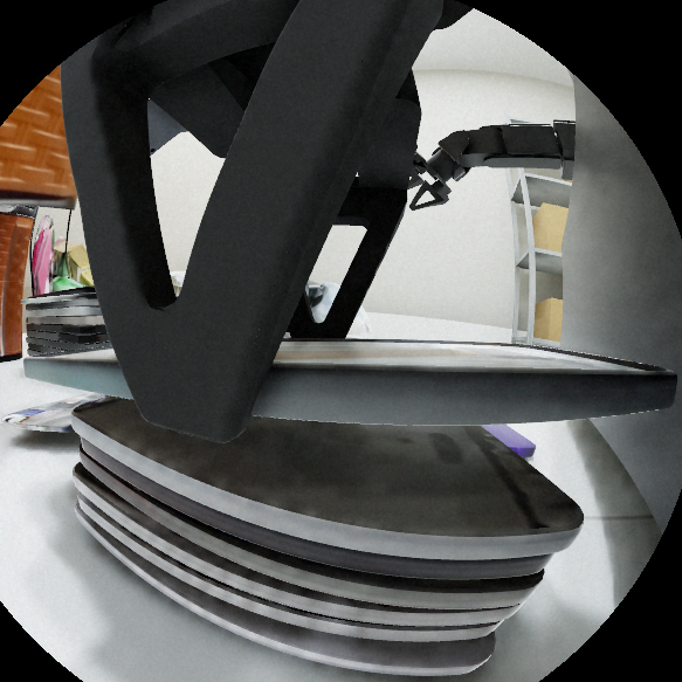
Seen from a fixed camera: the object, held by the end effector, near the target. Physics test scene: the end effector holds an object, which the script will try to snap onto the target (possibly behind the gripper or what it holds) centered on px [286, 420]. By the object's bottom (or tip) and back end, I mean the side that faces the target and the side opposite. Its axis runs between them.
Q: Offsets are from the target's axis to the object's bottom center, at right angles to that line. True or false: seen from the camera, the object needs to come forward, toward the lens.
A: False

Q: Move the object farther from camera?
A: Yes

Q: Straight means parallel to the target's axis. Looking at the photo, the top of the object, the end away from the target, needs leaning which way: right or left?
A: right

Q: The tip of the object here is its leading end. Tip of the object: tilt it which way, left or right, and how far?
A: 5° to the left

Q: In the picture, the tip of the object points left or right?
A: right

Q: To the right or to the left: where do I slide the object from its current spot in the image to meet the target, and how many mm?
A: To the left, 1.9 mm
